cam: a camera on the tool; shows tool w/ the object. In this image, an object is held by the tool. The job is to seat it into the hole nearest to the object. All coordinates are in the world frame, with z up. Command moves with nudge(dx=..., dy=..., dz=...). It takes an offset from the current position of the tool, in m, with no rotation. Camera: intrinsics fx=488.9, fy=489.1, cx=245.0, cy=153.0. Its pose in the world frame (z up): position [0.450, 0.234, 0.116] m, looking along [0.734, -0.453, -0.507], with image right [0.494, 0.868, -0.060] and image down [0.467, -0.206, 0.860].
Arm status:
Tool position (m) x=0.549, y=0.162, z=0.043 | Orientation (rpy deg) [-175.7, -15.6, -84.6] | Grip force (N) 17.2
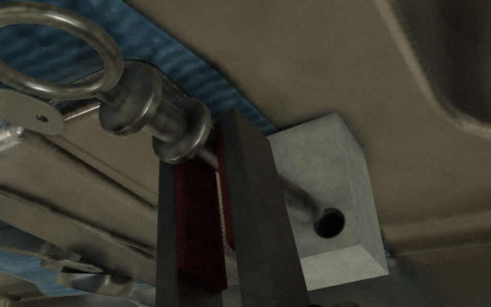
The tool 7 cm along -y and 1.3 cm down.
nudge(dx=0.000, dy=-0.070, dz=-0.013)
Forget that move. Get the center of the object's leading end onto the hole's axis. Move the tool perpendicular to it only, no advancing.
nudge(dx=0.000, dy=0.004, dz=0.003)
